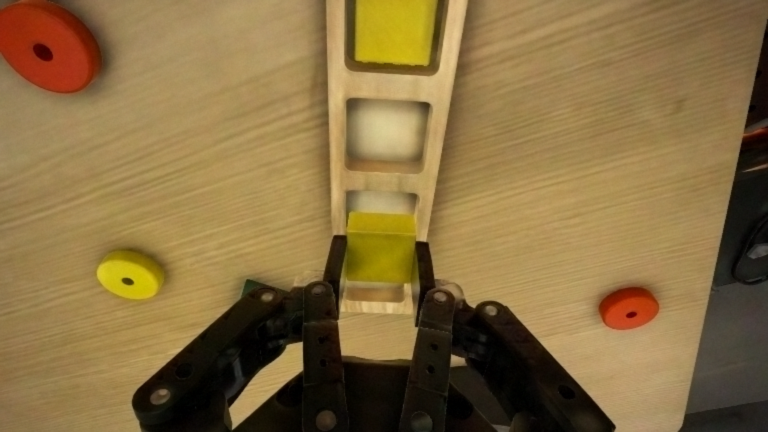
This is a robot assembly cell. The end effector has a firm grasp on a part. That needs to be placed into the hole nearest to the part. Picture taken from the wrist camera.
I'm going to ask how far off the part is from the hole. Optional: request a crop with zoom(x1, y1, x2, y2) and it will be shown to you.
zoom(300, 120, 450, 270)
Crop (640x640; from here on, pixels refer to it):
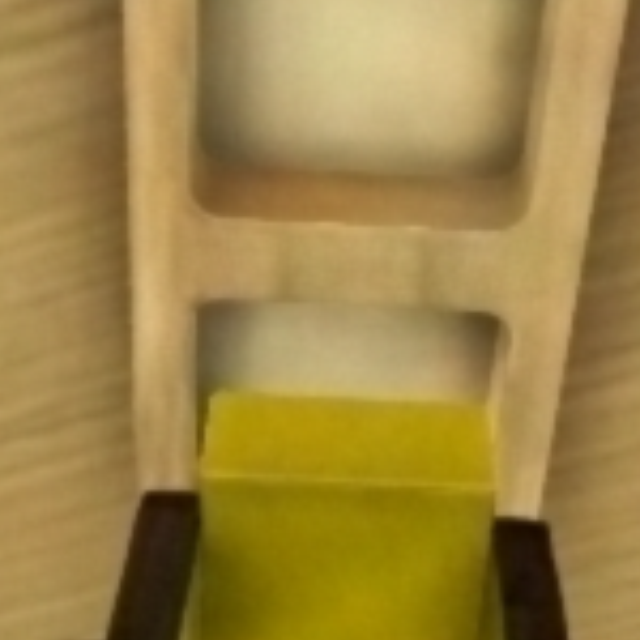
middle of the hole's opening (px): (343, 428)
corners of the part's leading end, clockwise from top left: (210, 387), (491, 400), (467, 608), (209, 596)
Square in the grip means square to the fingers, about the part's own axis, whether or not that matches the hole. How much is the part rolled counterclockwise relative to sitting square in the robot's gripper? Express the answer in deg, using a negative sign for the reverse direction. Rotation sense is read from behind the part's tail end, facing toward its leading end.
0.9
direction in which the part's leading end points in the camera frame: [0.01, -0.57, 0.82]
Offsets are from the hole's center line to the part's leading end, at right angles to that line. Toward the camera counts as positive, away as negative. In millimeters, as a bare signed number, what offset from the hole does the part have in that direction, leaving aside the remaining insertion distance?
5
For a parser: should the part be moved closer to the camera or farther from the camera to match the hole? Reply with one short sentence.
It should be moved farther from the camera.
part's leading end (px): (344, 502)
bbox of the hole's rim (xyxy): [188, 298, 515, 544]
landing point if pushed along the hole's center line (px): (344, 397)
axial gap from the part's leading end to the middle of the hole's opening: 19 mm
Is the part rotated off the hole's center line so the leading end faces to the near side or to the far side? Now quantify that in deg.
far side, 5.5°
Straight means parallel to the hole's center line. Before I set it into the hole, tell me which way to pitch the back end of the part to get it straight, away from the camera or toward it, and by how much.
Away from the camera by 5.5°
